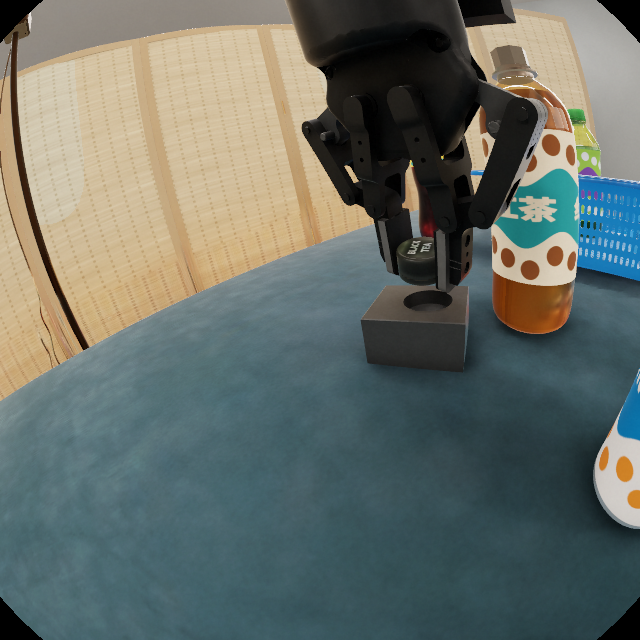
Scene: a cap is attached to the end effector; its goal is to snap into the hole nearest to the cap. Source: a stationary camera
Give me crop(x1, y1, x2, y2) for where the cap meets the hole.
crop(350, 220, 470, 340)
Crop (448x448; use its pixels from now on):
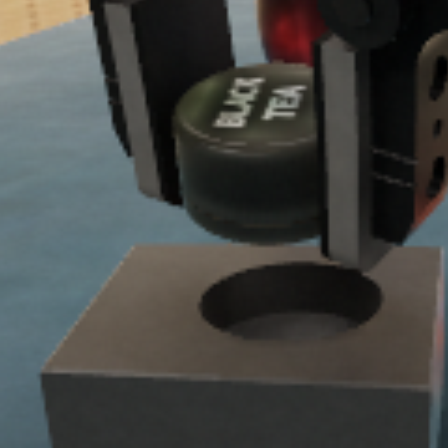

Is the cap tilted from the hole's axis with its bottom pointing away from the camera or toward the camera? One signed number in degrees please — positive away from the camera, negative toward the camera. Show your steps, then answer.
Bottom at (274, 191)
10 mm back along its center line: (269, 137)
If it were straight, that would be at (269, 131)
The difference has a component of 4.3 px toward the camera
At about 1.76 px/mm, that's 4.3 / 1.76 = 2.4 mm
Its tail end leans asin(2.4 / 10) = 14° that way, so its bottom points away from the camera
Final answer: 14

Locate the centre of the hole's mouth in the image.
(290, 299)

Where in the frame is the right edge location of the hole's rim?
(382, 294)

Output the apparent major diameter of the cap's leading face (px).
184 px

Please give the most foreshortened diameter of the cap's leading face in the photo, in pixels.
102 px

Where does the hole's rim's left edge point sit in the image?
(198, 304)

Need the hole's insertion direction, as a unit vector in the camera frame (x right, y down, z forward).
[0.21, 0.88, 0.43]

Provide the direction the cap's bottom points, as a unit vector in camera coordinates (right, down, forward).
[0.28, 0.74, 0.61]

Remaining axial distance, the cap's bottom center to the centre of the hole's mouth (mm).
19.5 mm

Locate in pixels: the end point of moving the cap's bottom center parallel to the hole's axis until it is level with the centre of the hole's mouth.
(283, 302)
